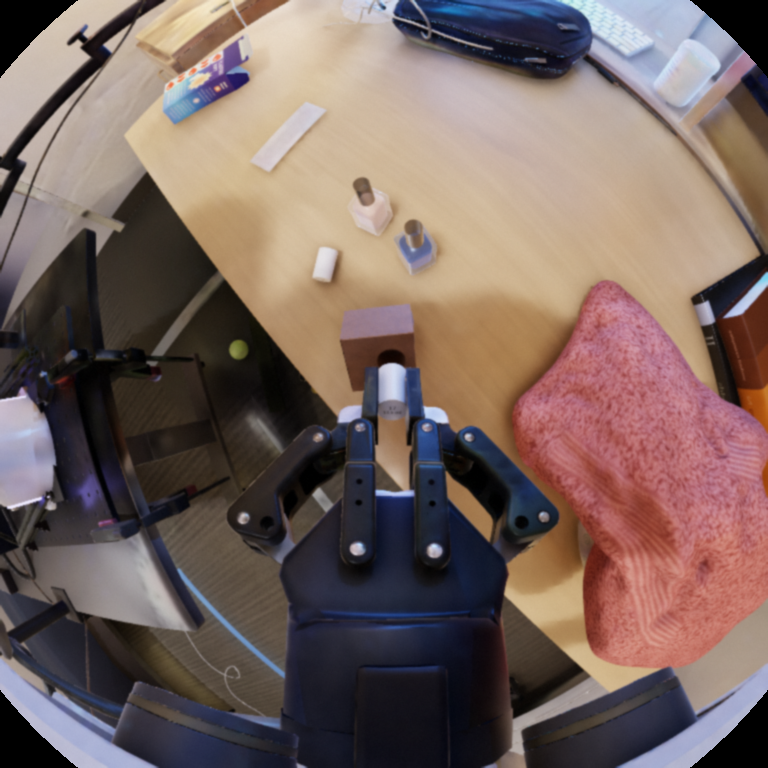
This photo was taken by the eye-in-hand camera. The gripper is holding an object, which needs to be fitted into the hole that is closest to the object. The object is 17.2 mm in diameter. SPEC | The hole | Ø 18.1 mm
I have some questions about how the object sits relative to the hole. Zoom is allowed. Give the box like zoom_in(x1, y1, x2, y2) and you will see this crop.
zoom_in(320, 290, 460, 430)
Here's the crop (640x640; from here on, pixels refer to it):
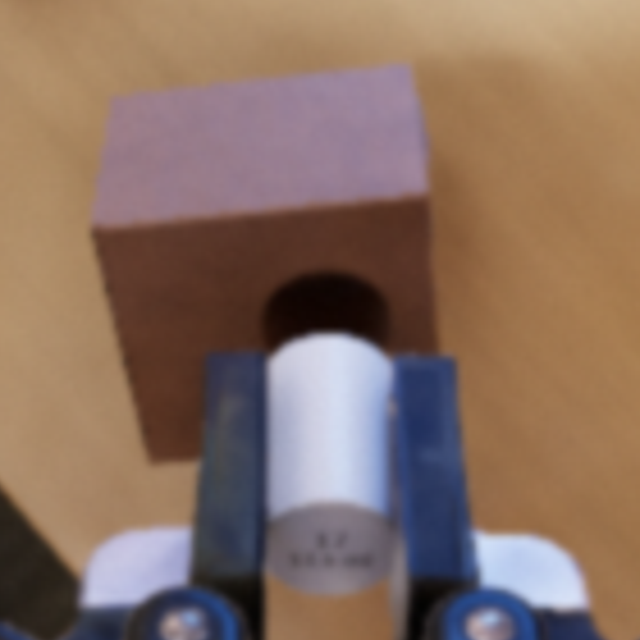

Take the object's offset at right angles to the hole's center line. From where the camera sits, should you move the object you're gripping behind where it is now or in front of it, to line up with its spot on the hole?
Behind

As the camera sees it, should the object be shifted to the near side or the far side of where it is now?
the far side

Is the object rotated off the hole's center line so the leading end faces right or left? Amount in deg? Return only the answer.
1° right

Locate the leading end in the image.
(328, 385)

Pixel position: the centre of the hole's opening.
(326, 323)

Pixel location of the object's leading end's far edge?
(330, 434)

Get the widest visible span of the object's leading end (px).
138

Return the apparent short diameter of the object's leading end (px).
100

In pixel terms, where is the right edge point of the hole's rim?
(392, 321)

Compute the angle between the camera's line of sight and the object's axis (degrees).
43

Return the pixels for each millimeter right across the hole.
7.3

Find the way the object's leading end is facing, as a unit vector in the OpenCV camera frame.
[0.01, -0.70, 0.71]

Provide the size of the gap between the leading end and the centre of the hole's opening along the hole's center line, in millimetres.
19.3

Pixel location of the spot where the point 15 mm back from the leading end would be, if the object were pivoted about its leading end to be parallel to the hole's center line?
(332, 470)

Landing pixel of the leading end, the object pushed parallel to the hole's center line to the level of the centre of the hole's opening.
(324, 289)
